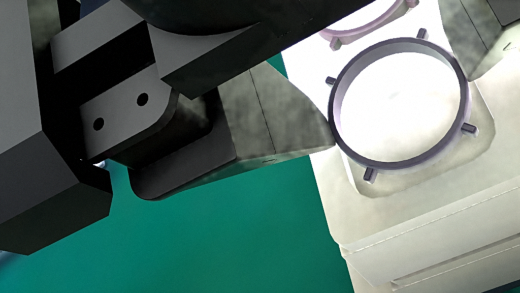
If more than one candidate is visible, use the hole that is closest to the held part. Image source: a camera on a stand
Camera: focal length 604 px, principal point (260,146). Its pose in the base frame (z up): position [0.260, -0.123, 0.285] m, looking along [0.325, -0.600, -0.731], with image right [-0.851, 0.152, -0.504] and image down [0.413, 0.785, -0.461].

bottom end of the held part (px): (399,108)
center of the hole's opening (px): (404,115)
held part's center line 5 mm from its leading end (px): (395,103)
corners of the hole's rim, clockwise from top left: (322,92), (449,29), (508,145), (356,209)
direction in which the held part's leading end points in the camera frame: [0.45, 0.31, 0.84]
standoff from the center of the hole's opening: 0.60 cm
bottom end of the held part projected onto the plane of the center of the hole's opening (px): (405,117)
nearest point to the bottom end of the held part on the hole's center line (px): (398,106)
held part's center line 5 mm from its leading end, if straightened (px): (394,101)
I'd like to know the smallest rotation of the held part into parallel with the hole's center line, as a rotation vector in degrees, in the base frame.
[11, 1, 0]
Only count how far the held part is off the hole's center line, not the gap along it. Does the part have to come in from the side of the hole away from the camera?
No
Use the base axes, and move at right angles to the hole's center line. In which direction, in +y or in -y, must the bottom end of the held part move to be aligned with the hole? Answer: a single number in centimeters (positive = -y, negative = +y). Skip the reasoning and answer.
0.10
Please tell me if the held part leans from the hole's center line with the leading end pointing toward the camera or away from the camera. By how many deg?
away, 11 degrees
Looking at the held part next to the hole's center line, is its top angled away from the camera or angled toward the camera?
toward
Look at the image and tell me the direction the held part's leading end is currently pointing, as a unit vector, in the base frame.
[0.02, -0.19, -0.98]
